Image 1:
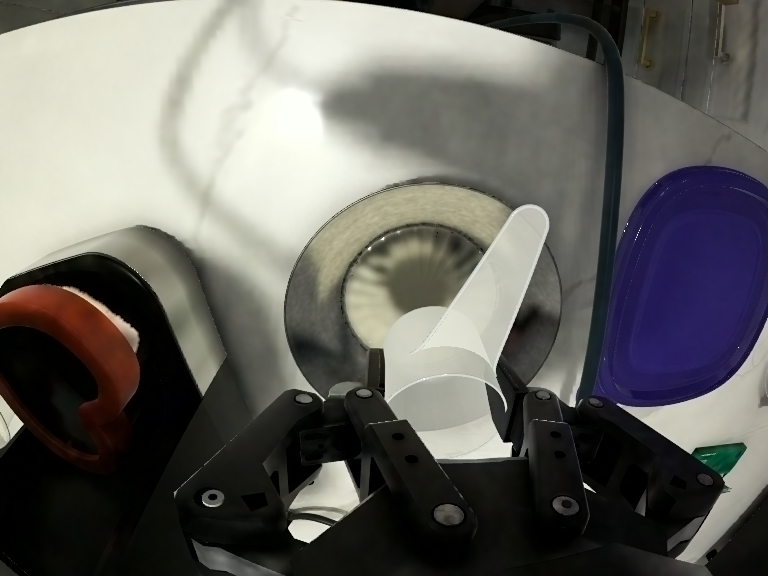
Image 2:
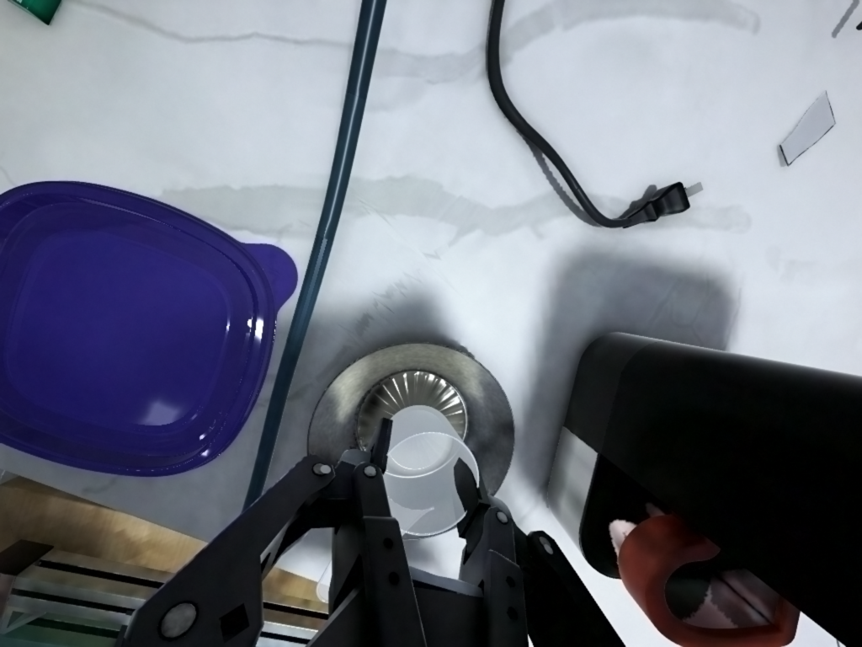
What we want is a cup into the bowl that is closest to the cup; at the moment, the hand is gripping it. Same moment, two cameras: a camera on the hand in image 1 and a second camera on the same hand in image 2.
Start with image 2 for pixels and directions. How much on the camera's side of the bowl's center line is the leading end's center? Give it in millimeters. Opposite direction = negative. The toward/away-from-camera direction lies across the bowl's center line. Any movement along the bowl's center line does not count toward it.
6.0

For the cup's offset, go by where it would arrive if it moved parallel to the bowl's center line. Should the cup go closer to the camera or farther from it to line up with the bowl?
Farther

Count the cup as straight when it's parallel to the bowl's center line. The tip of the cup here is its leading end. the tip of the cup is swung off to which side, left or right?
left

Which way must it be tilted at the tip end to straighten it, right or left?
right

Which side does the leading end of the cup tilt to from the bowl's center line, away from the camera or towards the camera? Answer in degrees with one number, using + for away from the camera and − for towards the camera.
4

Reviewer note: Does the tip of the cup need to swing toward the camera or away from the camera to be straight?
The tip needs to swing 4° toward the camera.
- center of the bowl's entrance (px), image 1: (427, 327)
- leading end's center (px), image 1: (430, 344)
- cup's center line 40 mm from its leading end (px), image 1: (441, 407)
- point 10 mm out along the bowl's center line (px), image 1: (429, 339)
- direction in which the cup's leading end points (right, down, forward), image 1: [-0.01, -0.49, 0.87]
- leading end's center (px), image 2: (417, 439)
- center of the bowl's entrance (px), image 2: (415, 444)
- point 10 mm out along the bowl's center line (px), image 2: (416, 453)
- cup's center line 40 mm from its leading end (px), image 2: (426, 474)
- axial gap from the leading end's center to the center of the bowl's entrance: 4.5 mm
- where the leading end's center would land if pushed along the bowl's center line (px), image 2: (416, 435)
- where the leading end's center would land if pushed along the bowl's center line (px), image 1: (429, 339)
